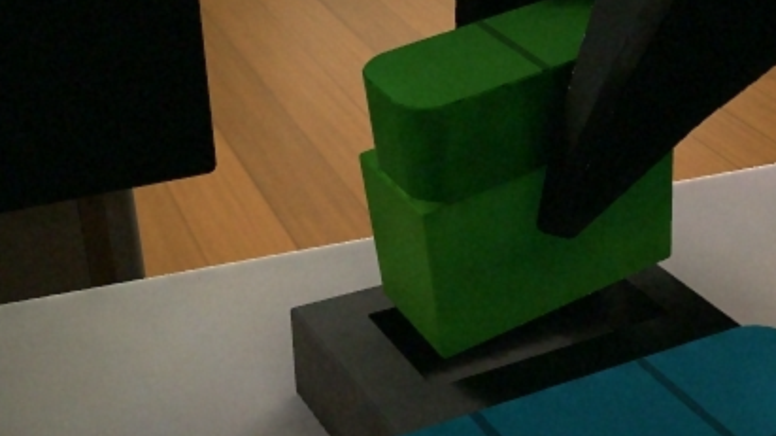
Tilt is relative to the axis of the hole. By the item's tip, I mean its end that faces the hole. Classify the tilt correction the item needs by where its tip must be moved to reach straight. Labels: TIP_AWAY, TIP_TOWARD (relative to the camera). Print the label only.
TIP_TOWARD
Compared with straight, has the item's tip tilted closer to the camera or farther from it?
Farther from the camera.
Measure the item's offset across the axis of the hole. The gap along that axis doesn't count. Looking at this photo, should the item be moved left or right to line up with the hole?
It should be moved left.
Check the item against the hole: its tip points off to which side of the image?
Right
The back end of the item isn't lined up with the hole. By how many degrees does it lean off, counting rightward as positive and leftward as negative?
-6°
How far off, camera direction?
2.0 mm too close to the camera.
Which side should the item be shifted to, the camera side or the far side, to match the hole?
The far side, 2.0 mm.
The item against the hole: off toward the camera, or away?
toward the camera
